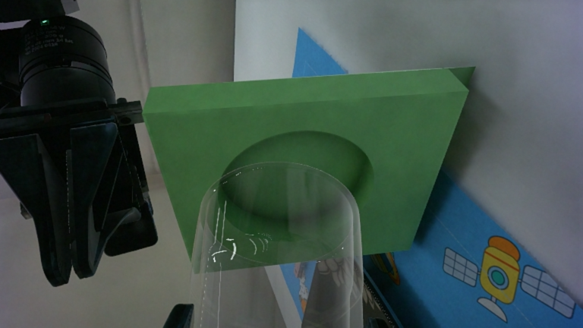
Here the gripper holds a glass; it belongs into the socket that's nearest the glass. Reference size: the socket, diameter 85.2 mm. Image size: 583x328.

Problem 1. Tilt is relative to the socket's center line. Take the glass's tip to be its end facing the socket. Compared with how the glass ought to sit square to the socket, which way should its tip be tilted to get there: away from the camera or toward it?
Toward it
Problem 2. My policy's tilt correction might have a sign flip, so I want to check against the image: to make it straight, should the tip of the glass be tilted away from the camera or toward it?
The tip should be tilted toward the camera.
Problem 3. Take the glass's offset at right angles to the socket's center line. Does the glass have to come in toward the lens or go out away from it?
in
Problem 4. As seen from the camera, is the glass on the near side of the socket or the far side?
far
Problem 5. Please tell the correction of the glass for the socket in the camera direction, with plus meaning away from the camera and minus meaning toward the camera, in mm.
-6.7 mm
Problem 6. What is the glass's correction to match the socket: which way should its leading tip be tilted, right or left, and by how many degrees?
Left, 8 degrees
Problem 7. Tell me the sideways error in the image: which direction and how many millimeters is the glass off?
Left, 11.7 mm
